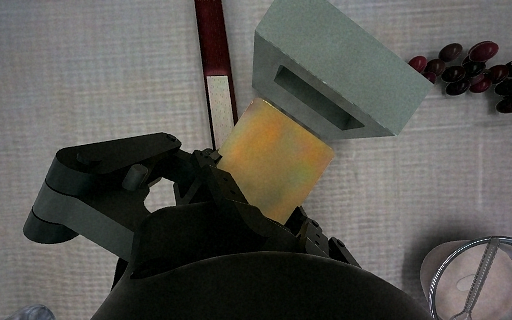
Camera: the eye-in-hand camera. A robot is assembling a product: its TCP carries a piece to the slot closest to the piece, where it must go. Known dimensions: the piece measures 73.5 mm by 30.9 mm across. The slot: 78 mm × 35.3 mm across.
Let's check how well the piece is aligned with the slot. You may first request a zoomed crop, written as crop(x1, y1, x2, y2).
crop(210, 10, 430, 230)
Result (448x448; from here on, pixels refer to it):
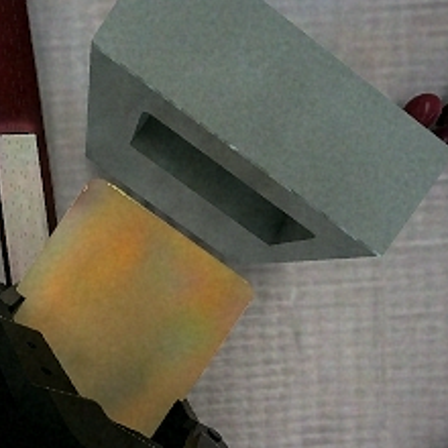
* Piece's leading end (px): [169, 235]
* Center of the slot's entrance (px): [214, 186]
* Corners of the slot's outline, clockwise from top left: [143, 108], [319, 237], [269, 245], [129, 144]
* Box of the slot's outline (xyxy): [129, 108, 319, 245]
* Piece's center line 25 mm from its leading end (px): [133, 288]
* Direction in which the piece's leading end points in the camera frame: [0.56, -0.83, -0.03]
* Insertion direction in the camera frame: [0.56, -0.83, -0.04]
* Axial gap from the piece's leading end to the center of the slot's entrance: 27.3 mm
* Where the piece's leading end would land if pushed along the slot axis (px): [209, 176]
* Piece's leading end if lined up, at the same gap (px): [176, 243]
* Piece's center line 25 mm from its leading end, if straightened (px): [133, 288]
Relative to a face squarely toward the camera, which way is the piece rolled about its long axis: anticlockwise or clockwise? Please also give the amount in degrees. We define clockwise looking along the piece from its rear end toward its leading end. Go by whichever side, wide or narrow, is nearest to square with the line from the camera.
Clockwise, 9.7°
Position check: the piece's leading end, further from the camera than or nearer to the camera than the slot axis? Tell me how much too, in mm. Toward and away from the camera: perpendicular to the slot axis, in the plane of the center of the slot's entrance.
Nearer, 5.0 mm
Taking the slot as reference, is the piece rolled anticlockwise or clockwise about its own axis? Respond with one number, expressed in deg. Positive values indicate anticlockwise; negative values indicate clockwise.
-1.6
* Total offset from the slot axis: 6.4 mm
